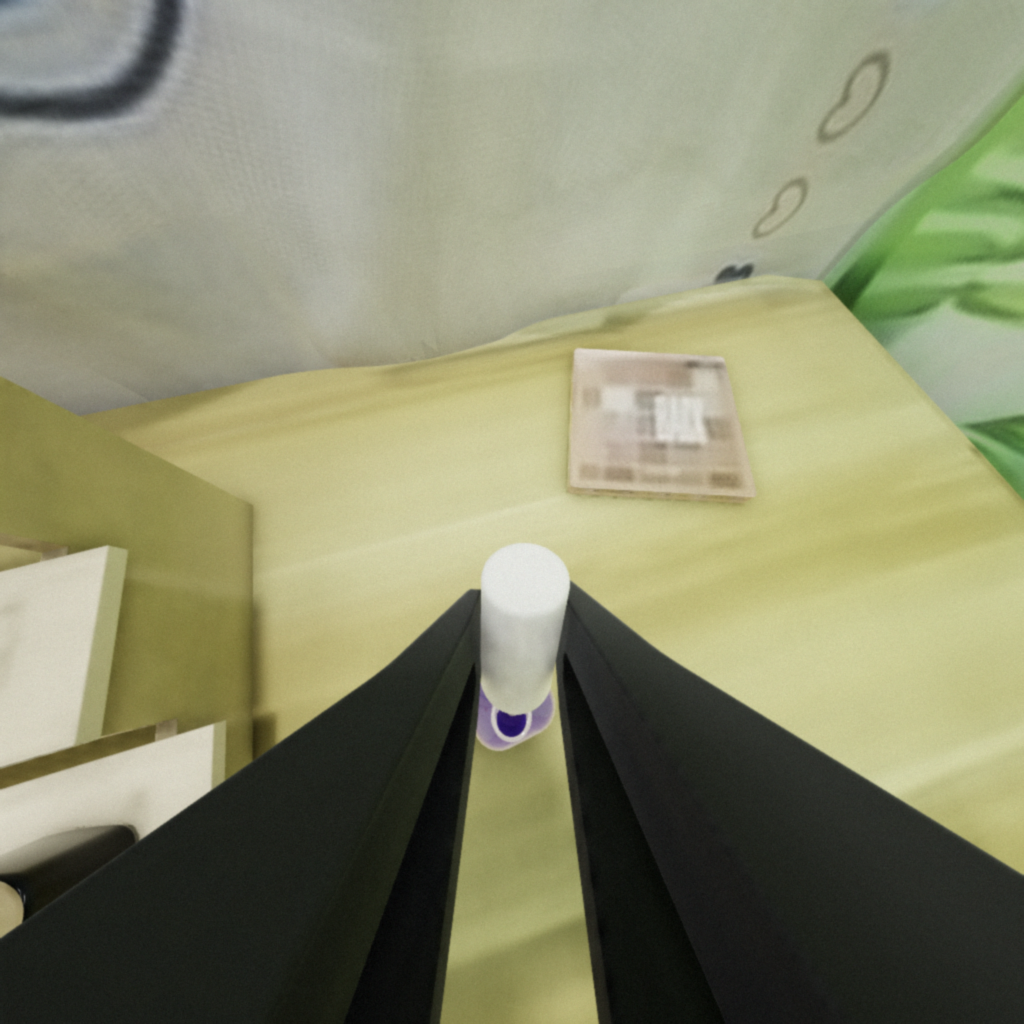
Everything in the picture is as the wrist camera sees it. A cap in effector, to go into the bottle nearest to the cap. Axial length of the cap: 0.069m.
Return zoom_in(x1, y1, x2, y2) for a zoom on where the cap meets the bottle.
zoom_in(440, 660, 620, 840)
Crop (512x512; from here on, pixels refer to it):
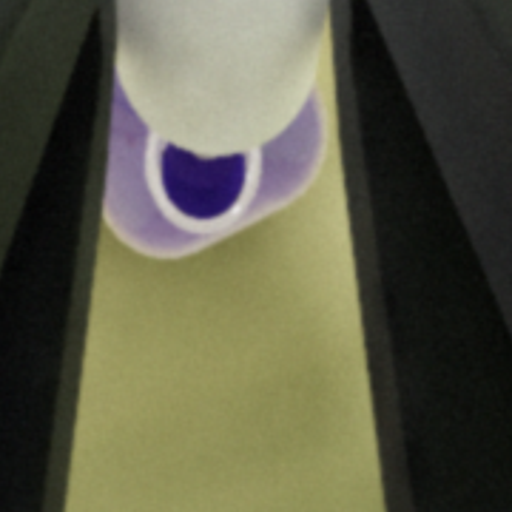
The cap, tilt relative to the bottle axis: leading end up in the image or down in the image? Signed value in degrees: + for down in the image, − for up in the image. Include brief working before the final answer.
Leading end at [206, 142]
30 mm back along its center line: [217, 31]
If it were straight, that would be at [207, 226]
The difference has a component of 187.6 px up in the image
At about 14.37 px/mm, that's 187.6 / 14.37 = 13.1 mm
Its rear end leans asin(13.1 / 30) = 26° that way, so its leading end points down in the image
So: 26
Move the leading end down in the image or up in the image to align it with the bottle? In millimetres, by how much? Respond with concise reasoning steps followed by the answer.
Leading end at [206, 142], bottle at [203, 169]
Gap along the axis ≈ 3.6 mm
Pushed straight in, it lands at [206, 135]
Its miss has a component of 33.7 px up in the image
Scale that way ≈ 10.6 px/mm
Offset = 33.7 / 10.6 = 3.2 mm
So: Down, 3.2 mm
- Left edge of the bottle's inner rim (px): [161, 169]
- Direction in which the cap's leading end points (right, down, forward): [-0.03, 0.73, 0.68]
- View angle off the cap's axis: 16°
